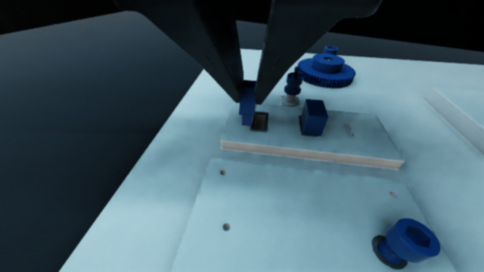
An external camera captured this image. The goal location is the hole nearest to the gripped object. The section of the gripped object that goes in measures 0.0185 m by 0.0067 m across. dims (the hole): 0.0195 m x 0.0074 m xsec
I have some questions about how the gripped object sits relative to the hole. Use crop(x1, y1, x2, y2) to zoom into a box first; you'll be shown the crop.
crop(190, 60, 290, 160)
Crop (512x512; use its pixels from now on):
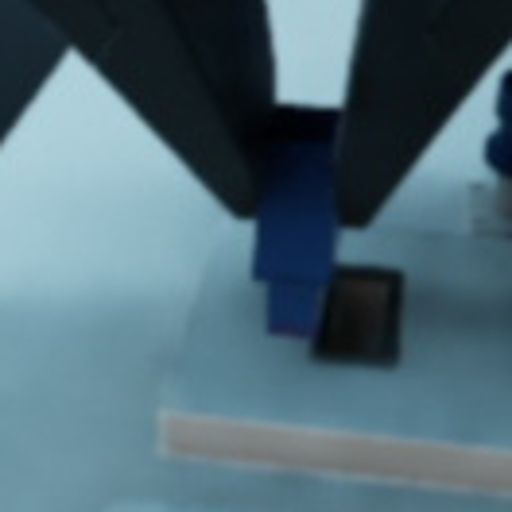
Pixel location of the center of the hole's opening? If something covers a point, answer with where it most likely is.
[359, 312]
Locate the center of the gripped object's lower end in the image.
[301, 296]
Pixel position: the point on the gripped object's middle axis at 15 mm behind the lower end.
[304, 202]
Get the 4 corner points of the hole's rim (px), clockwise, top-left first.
[339, 272], [388, 276], [381, 357], [327, 351]
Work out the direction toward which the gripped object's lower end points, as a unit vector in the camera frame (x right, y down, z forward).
[0.00, 0.74, 0.67]
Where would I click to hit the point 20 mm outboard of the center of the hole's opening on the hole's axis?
[371, 194]
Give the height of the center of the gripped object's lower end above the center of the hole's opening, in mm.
6.6
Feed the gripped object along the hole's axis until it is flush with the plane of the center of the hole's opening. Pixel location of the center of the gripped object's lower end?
[299, 333]
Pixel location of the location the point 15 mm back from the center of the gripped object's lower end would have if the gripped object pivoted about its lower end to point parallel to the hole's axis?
[306, 202]
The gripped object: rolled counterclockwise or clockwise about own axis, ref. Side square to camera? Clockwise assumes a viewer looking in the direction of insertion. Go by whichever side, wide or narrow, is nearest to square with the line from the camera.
clockwise
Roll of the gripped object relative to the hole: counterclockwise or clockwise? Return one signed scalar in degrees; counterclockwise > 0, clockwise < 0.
-2
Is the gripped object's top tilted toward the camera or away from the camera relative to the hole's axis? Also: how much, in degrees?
0°
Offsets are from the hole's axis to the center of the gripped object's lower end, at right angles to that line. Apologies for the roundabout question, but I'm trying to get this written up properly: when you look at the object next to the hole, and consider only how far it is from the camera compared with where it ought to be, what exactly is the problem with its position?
It's too close to the camera
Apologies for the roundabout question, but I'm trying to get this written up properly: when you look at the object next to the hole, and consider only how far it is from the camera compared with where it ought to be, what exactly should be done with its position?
Move it farther from the camera
